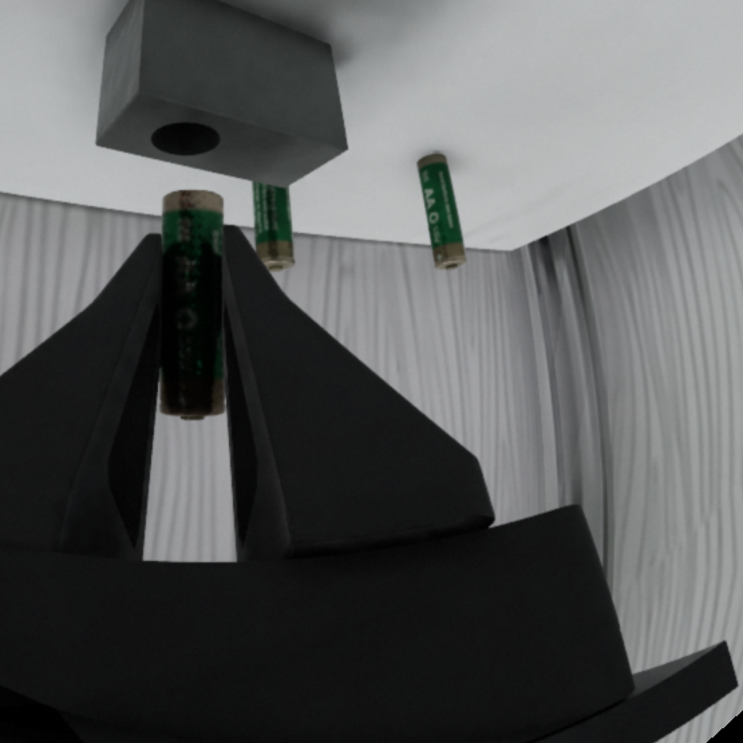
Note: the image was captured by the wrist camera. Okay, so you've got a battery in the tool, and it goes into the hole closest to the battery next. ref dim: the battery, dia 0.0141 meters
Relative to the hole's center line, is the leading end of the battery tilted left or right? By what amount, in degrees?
right, 0.5°

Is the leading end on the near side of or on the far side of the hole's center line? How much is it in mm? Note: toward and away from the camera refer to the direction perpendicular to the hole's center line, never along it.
near side, 2.1 mm

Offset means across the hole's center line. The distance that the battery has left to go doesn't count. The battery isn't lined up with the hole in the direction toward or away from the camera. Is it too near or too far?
Too near

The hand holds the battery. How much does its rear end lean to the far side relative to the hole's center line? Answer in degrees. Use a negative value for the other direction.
5.9

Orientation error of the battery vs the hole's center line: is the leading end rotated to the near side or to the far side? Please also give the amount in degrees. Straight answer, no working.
near side, 5.9°

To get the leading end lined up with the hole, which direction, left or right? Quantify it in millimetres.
left, 1.7 mm

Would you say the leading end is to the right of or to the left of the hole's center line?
right

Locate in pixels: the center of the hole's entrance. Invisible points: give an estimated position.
(185, 139)

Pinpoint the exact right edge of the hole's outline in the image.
(220, 139)

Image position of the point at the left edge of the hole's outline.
(150, 139)

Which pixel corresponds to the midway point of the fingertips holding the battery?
(192, 251)

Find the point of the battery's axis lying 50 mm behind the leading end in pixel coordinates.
(192, 417)

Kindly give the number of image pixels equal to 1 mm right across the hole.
4.1

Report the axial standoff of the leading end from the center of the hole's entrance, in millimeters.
15.9 mm

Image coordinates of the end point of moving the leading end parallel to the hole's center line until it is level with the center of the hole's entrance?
(192, 135)

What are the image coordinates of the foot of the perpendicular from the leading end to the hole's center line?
(185, 199)
